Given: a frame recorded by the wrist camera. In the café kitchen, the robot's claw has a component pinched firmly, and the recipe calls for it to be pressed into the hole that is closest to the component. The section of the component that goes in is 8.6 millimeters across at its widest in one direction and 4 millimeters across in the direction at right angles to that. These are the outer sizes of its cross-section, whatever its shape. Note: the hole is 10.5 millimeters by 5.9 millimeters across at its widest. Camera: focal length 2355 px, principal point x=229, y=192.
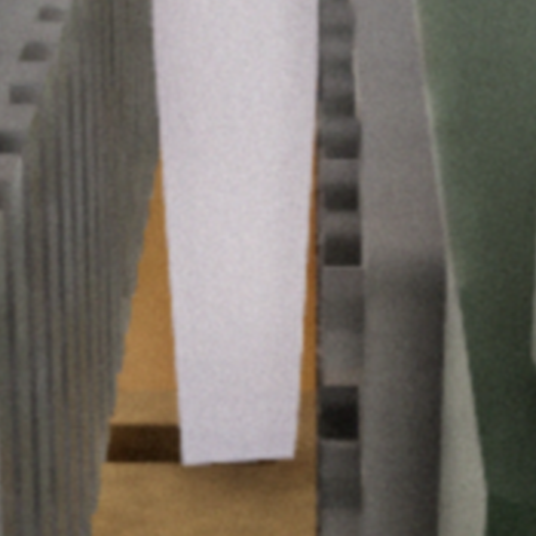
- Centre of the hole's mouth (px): x=187, y=443
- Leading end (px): x=239, y=450
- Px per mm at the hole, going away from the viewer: 6.7
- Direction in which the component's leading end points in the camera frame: [0.01, 0.94, 0.35]
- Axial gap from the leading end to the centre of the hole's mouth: 0 mm
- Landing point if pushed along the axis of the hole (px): x=239, y=458

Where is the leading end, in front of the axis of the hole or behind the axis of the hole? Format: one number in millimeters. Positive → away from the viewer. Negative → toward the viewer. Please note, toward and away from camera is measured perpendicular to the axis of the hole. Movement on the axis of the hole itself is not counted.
-2

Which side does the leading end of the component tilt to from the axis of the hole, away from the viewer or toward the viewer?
Away

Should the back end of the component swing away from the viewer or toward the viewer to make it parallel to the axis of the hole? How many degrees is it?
Away, 4 deg

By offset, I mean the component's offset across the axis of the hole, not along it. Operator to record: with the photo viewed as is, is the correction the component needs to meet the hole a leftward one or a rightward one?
Leftward

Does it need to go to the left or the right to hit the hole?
left

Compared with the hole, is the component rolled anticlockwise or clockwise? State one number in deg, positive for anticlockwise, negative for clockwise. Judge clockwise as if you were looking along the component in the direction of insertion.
-1

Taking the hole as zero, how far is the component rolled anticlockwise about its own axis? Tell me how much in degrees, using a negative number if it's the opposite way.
-1
